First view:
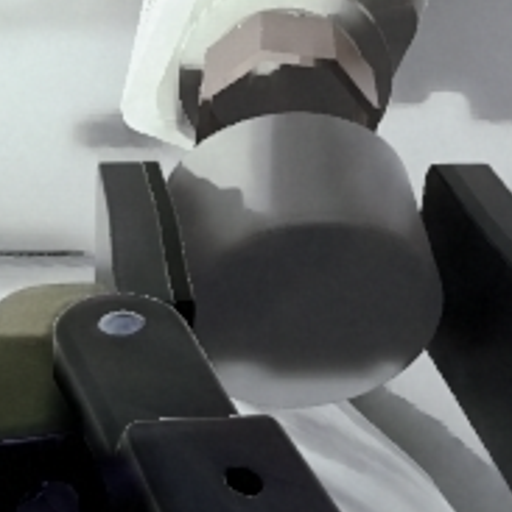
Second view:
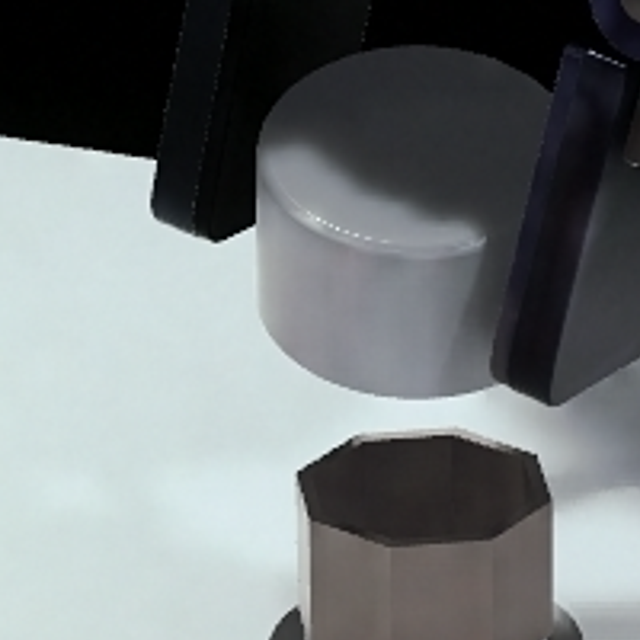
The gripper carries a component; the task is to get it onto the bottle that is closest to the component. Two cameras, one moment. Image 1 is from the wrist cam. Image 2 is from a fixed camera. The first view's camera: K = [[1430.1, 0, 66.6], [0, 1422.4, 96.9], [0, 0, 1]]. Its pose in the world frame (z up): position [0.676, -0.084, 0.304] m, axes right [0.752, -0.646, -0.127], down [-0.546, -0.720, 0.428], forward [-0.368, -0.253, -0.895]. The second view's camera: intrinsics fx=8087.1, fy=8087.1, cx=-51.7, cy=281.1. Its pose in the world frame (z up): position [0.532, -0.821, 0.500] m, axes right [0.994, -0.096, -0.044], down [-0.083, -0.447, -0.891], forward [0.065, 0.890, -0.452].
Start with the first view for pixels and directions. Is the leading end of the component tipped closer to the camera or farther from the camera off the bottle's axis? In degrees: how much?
12.7 degrees closer
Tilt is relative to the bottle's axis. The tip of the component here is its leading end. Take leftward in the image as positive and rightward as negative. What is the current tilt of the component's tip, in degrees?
7.9°
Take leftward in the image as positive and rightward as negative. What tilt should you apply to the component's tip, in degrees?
-7.9°
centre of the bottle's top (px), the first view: [284, 135]
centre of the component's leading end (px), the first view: [283, 212]
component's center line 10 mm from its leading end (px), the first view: [296, 271]
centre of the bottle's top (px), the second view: [422, 485]
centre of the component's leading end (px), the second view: [416, 289]
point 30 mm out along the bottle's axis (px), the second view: [417, 201]
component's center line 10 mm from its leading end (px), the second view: [417, 209]
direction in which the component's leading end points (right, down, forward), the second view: [0.03, 0.74, 0.67]
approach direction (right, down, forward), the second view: [0.04, 0.89, 0.45]
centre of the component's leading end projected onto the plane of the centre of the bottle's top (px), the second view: [420, 483]
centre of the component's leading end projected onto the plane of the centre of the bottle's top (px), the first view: [282, 133]
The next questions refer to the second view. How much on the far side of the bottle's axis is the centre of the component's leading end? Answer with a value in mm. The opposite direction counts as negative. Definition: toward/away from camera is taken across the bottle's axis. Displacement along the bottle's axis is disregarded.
0.5
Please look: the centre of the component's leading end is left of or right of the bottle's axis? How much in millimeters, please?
0.2 mm left
